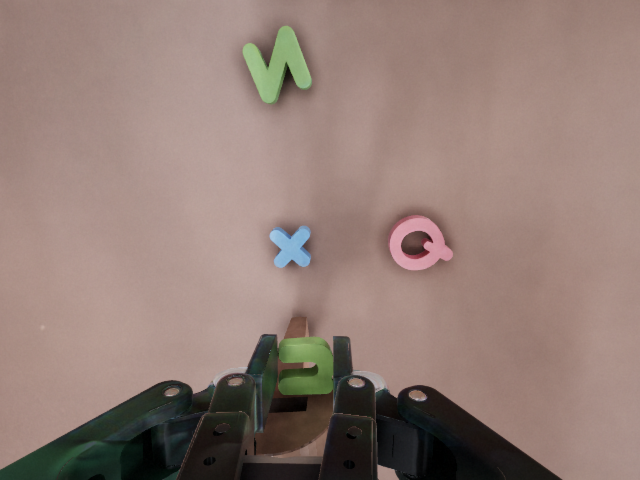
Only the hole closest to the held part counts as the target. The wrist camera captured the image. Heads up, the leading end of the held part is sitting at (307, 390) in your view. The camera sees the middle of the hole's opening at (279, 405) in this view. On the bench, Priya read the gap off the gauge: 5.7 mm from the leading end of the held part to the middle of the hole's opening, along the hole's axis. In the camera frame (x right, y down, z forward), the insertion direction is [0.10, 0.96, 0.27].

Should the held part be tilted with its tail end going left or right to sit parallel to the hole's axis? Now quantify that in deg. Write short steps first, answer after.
Leading end at (307, 390)
20 mm back along its center line: (305, 347)
If it were straight, that would be at (302, 351)
The difference has a component of 3.9 px right
At about 2.31 px/mm, that's 3.9 / 2.31 = 1.7 mm
Its tail end leans asin(1.7 / 20) = 5° that way, so its leading end points left
Answer: left, 5 degrees
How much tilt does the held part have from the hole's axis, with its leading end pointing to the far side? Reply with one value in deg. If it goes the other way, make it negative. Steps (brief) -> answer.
If it were straight, the held part would be seen about 52° from end-on
It's seen about 61° from end-on
Its tail end leans 61 - 52 = 9° to the far side, so its leading end points to the near side
Answer: -9
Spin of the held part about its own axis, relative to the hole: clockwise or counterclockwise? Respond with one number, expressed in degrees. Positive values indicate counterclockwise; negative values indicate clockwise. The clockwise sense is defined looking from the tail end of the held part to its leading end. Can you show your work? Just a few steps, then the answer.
Across its leading end, its midline runs from (283, 392) to (331, 388)
Matched to the hole, that would run from (283, 390) to (331, 390)
So it's rolled about 9° counterclockwise
Answer: +9
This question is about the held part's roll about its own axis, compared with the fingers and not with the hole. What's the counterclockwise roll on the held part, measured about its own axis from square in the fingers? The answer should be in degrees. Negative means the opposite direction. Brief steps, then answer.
Across its leading end, its midline runs from (283, 392) to (331, 388)
Square in the fingers, that would run from (283, 391) to (331, 390)
So it's rolled about 6° counterclockwise
Answer: +6
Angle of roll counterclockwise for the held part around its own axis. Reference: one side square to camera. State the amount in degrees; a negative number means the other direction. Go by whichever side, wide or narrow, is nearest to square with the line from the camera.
+2
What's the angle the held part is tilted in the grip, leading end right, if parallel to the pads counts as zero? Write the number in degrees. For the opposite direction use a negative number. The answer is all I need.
+3
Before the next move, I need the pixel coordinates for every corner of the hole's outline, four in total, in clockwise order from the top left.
(253, 399), (307, 396), (306, 411), (249, 413)
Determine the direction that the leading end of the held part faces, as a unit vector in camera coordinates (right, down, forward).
[0.04, 0.99, 0.12]
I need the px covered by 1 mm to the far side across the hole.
1.5
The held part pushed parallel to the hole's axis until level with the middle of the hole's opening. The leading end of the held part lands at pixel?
(308, 401)
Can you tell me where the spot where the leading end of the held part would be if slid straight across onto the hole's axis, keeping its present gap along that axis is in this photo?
(277, 394)
